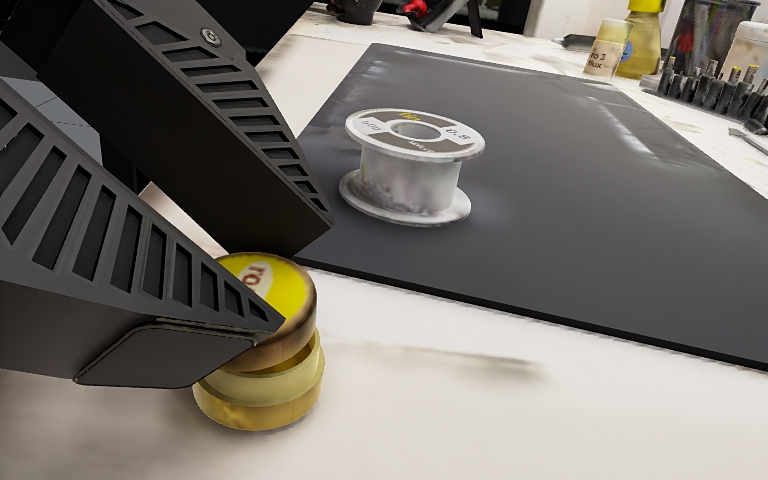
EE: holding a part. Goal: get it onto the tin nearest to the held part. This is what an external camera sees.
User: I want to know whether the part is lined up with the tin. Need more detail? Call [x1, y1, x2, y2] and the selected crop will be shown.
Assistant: [120, 200, 350, 430]
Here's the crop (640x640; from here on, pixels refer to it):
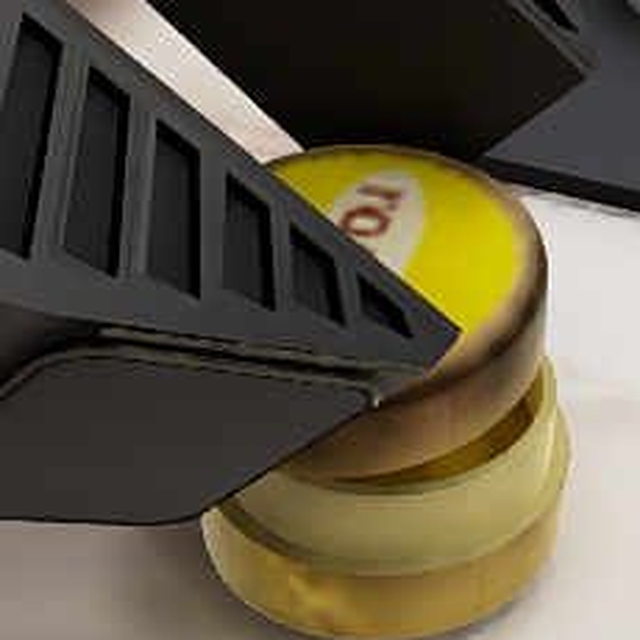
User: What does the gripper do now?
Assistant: Swing the part's tail end 4° to the right and 7° further from the camera, pivoting on its lower end. Shift the part 3.0 mm to the right. Then guide it straight on.
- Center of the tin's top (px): [393, 380]
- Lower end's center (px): [357, 330]
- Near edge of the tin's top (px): [390, 497]
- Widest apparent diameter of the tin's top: 335 px
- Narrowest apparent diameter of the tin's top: 211 px
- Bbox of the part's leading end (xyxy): [158, 210, 545, 476]
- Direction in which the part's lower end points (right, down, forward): [-0.09, 0.81, 0.58]
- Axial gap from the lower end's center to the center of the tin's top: 5.0 mm
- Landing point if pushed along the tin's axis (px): [355, 379]
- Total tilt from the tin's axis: 8°
